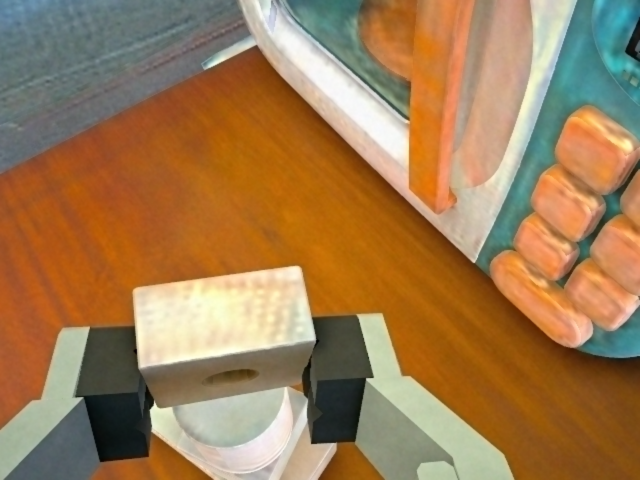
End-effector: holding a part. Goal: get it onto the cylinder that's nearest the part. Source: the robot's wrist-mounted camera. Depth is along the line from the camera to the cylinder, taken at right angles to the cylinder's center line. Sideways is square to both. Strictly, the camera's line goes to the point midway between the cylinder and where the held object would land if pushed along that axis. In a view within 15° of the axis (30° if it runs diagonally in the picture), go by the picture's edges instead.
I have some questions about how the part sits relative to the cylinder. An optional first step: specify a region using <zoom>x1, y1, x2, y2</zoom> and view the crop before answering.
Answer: <zoom>160, 200, 440, 480</zoom>
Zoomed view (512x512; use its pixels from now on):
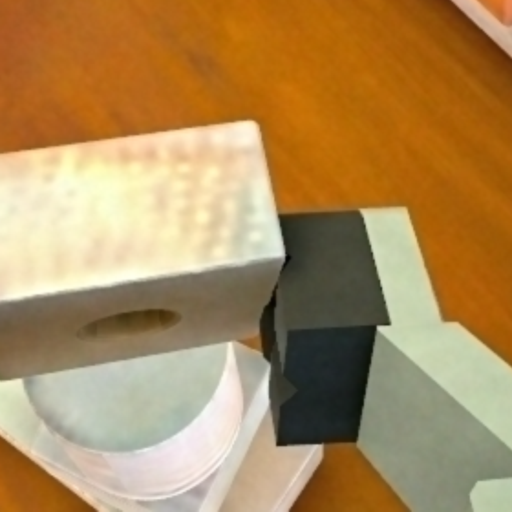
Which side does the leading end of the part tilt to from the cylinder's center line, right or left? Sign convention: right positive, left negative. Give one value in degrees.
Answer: -6
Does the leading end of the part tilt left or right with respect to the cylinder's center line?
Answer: Left
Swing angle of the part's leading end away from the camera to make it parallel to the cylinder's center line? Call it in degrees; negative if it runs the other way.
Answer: -7
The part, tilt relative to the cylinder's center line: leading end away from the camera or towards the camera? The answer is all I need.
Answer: Away
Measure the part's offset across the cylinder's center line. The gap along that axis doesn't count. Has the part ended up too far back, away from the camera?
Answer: No
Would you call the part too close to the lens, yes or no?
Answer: Yes
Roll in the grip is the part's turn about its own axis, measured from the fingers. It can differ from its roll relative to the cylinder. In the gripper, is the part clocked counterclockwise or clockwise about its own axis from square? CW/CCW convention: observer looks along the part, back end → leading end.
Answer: Counterclockwise
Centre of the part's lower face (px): (121, 298)
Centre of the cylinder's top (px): (124, 346)
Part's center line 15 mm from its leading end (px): (119, 256)
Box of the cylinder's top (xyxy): [19, 248, 229, 454]
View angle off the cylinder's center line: 20°
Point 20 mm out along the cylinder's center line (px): (100, 294)
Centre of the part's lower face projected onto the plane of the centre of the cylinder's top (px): (153, 371)
